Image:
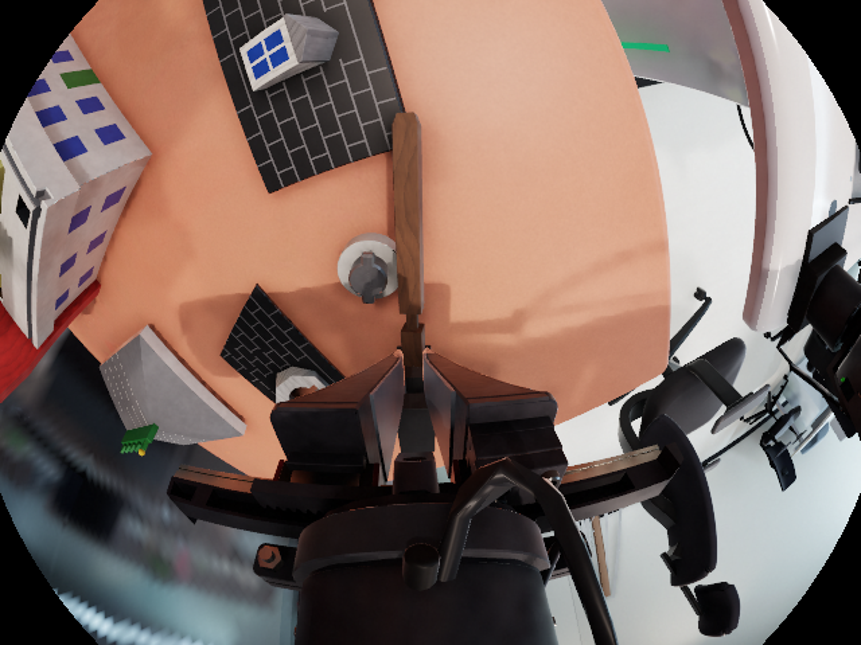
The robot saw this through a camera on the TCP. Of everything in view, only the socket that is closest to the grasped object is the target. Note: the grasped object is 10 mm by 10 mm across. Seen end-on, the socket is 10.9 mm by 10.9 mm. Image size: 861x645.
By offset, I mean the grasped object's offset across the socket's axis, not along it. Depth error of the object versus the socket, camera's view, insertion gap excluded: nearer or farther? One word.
farther
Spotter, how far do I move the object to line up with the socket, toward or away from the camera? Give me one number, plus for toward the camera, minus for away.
+3.4 mm
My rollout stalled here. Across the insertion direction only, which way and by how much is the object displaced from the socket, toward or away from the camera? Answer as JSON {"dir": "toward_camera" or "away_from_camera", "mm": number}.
{"dir": "away_from_camera", "mm": 3.4}
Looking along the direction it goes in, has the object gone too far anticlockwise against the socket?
No
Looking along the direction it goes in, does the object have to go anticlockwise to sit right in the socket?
Yes
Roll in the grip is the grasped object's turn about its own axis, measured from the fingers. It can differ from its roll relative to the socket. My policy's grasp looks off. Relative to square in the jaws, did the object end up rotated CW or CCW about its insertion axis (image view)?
CW
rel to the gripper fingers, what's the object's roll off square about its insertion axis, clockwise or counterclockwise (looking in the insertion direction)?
clockwise
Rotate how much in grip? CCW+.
+10.9°
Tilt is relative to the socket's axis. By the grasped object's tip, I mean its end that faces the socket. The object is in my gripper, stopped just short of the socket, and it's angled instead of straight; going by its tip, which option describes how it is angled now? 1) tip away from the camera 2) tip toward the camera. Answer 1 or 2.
2
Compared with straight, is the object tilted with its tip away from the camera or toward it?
It's tilted with its tip toward the camera.
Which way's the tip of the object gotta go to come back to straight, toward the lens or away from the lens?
Away
